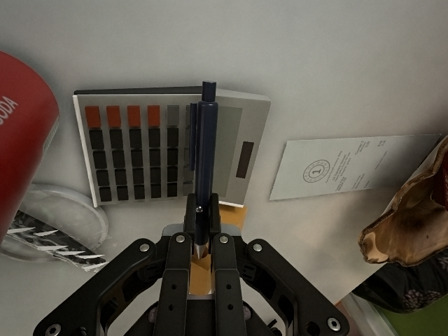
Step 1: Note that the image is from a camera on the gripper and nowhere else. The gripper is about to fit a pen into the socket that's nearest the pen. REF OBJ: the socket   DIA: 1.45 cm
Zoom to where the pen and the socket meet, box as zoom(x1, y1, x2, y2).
zoom(150, 180, 250, 280)
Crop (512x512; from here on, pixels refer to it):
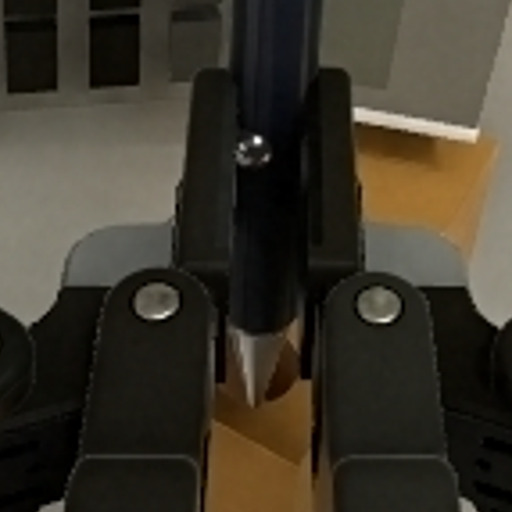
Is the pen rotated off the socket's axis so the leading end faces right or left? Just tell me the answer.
right
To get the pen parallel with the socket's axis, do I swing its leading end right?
no
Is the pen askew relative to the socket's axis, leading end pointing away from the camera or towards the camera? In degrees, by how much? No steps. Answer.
towards, 11 degrees
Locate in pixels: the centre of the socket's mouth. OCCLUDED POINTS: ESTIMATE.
(255, 364)
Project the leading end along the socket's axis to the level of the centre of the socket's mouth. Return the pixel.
(254, 408)
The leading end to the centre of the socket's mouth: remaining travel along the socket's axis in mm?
1.0 mm
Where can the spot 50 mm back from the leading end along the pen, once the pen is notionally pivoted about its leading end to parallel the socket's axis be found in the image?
(275, 195)
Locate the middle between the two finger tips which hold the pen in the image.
(269, 119)
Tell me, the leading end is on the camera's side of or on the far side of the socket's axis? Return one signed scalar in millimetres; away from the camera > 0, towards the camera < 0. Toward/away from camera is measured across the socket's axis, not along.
-7.9
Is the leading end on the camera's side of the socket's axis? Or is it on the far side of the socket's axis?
camera's side
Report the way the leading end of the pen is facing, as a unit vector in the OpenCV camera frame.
[-0.08, 0.89, 0.44]
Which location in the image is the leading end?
(255, 404)
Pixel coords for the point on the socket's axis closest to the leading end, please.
(255, 360)
